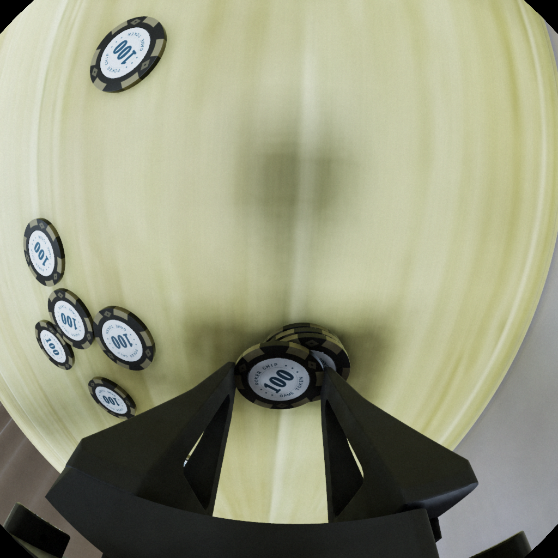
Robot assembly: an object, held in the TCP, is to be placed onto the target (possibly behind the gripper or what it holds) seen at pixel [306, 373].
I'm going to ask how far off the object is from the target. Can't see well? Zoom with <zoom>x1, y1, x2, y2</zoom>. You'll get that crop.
<zoom>160, 250, 370, 460</zoom>
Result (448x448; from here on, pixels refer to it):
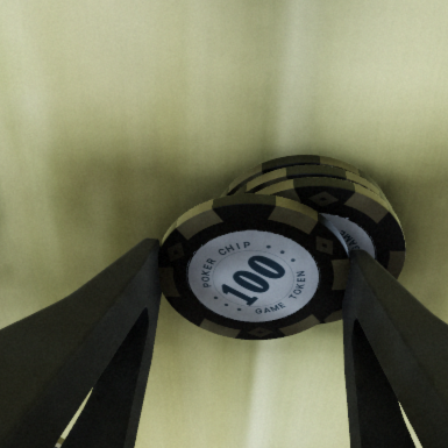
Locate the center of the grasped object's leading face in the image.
(253, 269)
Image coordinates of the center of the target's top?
(311, 263)
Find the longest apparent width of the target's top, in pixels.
191
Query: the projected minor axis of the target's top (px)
139
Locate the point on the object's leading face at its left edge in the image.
(159, 268)
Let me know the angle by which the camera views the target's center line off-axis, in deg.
42.6
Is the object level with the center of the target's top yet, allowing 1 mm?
yes
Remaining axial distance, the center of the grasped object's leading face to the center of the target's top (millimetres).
0.7 mm
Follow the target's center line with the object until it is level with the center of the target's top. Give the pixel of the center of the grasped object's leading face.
(253, 267)
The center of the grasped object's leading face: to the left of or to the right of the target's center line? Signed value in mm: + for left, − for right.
12.2
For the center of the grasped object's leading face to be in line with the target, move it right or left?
right
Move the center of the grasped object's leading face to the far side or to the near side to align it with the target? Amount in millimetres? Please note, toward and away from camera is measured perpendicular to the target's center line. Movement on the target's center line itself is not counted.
0.7 mm to the near side
